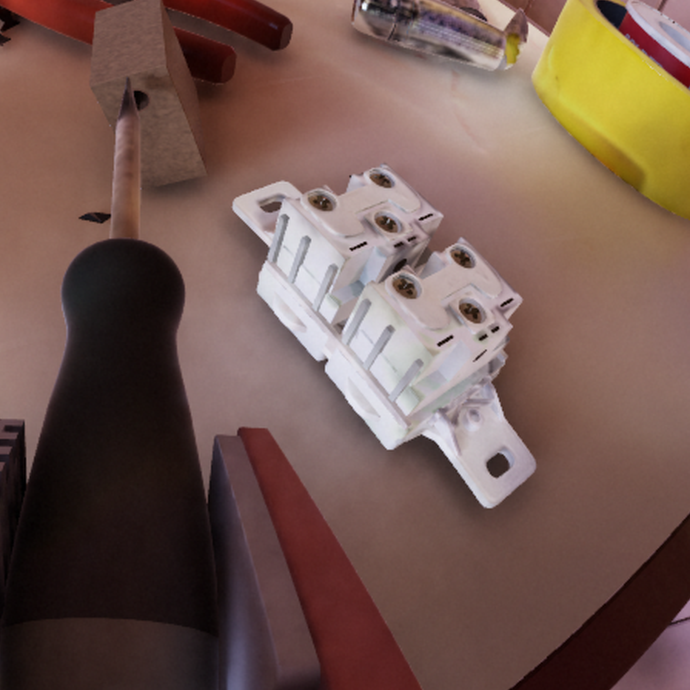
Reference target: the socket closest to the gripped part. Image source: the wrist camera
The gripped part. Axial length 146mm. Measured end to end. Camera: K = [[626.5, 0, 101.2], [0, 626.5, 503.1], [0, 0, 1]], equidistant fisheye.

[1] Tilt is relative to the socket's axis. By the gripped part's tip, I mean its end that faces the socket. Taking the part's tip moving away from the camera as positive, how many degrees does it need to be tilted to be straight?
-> -5°
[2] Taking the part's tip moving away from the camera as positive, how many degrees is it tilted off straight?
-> 5°
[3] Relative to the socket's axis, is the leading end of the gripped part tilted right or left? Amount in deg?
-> Right, 1°
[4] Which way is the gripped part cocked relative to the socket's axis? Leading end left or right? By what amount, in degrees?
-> Right, 1°
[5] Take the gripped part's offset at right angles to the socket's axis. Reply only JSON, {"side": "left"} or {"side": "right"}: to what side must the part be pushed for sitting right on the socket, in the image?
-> {"side": "right"}
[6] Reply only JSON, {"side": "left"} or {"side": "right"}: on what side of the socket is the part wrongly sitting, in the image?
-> {"side": "left"}
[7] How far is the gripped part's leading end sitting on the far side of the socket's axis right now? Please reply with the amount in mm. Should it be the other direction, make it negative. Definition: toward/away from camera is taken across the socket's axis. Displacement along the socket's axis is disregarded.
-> -6.8
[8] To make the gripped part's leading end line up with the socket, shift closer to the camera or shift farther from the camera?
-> Farther
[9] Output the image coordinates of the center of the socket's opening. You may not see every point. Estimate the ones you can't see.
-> [136, 100]
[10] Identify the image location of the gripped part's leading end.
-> [129, 83]
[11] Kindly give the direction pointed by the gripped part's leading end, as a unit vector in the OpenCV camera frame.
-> [0.05, -0.91, 0.42]
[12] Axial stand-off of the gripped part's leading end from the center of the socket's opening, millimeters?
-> 2.9 mm
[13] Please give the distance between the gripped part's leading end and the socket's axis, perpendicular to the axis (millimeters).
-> 6.9 mm
